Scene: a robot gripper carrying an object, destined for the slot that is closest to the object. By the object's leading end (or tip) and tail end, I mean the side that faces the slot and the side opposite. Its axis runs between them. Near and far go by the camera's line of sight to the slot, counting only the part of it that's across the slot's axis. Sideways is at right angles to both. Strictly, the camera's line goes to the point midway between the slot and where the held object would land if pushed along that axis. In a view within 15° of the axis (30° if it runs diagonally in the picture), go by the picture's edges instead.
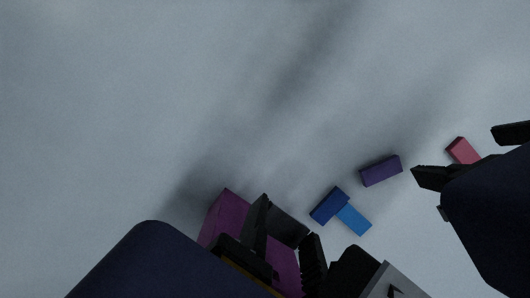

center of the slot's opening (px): (253, 262)
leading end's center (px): (274, 237)
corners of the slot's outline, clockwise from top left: (226, 241), (278, 272), (280, 282), (225, 250)
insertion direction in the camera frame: [-0.61, 0.78, 0.12]
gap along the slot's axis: 16.2 mm
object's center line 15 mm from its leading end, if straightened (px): (287, 221)
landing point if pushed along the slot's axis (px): (260, 253)

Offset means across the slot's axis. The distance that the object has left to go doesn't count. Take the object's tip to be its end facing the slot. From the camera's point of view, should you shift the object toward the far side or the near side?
The near side

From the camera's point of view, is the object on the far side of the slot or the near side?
The far side

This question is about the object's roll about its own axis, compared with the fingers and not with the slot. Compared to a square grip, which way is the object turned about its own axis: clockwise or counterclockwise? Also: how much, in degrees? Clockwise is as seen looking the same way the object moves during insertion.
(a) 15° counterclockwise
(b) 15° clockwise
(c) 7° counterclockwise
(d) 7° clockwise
a

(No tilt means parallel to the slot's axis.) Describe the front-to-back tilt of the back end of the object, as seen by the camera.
Leaning away from the camera

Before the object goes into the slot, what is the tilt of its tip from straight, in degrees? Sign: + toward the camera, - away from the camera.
+9°

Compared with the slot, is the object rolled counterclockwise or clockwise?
counterclockwise

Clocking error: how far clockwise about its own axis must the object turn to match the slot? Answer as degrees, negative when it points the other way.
13
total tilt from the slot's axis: 9°
